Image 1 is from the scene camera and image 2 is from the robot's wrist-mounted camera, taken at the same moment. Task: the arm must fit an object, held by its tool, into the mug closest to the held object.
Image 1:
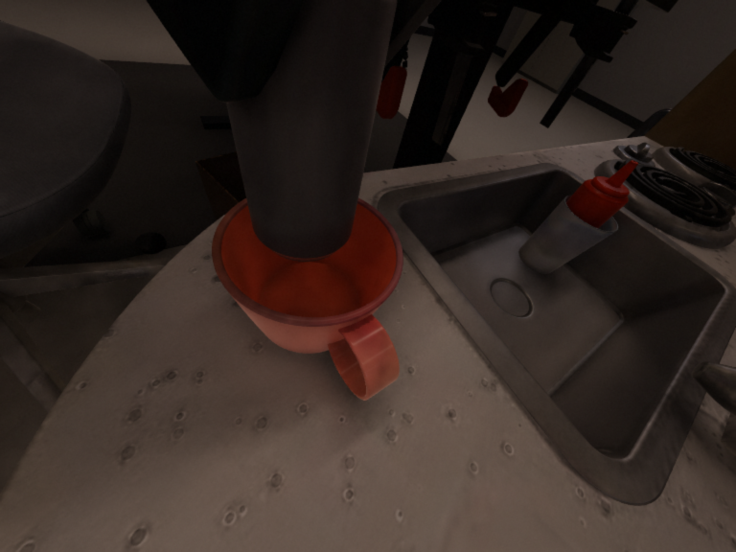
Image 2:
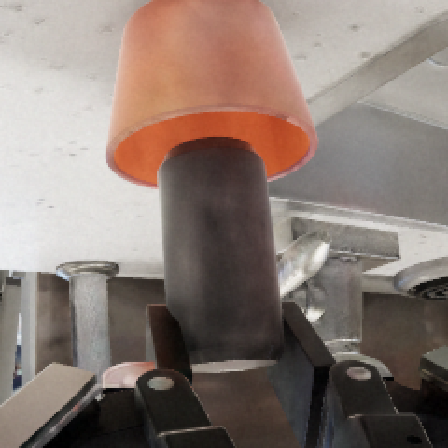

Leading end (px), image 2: (209, 156)
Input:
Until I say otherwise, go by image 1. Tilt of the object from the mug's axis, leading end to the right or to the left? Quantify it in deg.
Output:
Right, 1°
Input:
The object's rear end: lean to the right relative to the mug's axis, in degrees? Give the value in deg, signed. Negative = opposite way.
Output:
-1
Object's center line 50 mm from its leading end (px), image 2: (227, 347)
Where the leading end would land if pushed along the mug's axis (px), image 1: (304, 235)
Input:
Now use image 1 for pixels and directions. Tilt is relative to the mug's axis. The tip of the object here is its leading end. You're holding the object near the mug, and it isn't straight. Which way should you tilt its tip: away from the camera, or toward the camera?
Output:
away
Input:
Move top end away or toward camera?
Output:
toward
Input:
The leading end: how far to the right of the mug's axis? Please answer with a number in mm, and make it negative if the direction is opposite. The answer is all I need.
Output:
-4
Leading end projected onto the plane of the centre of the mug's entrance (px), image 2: (209, 151)
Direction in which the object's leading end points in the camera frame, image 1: [-0.20, 0.60, 0.77]
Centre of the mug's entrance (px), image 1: (316, 239)
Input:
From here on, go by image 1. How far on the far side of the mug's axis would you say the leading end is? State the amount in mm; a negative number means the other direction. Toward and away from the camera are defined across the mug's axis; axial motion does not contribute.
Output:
1
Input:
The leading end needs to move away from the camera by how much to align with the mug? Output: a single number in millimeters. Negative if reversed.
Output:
-1
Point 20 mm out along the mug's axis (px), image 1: (320, 184)
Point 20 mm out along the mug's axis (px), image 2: (218, 228)
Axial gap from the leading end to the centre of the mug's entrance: 1 mm
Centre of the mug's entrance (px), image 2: (212, 156)
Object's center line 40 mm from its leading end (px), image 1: (304, 70)
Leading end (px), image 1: (304, 232)
